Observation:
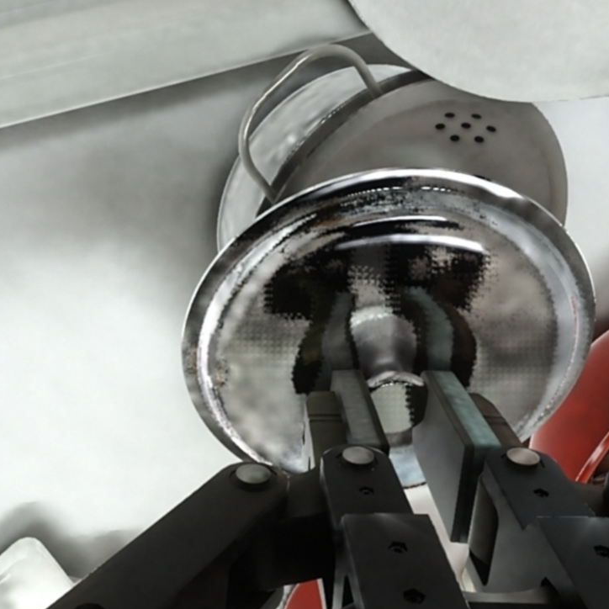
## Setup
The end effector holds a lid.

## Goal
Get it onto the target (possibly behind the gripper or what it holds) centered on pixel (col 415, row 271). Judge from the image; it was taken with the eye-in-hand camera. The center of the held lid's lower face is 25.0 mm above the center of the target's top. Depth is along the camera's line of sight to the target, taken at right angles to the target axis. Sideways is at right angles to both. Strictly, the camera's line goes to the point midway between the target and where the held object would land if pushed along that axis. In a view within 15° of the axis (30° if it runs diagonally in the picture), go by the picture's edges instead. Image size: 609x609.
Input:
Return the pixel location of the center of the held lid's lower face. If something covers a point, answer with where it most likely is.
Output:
(381, 357)
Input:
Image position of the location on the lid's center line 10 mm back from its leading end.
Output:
(388, 384)
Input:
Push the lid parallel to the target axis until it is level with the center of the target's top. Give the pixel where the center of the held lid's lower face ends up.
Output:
(332, 310)
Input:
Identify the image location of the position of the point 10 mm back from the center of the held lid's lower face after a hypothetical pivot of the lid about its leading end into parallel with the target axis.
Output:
(404, 379)
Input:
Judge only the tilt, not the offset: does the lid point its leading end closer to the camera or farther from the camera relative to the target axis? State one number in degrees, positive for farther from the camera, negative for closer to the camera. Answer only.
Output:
+13
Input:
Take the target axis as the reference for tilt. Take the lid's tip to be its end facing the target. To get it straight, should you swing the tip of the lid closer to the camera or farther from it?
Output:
closer
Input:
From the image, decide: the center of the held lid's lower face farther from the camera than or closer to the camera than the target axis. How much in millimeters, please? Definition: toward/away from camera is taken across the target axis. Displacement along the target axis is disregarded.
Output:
13.3 mm closer
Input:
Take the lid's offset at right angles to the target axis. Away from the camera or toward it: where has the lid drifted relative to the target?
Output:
Toward it
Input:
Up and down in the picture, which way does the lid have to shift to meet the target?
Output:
Up
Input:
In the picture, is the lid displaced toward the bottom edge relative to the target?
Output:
Yes
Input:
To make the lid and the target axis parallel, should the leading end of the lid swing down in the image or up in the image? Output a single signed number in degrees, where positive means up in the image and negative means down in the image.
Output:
-18
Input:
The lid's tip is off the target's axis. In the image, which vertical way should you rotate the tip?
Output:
Down
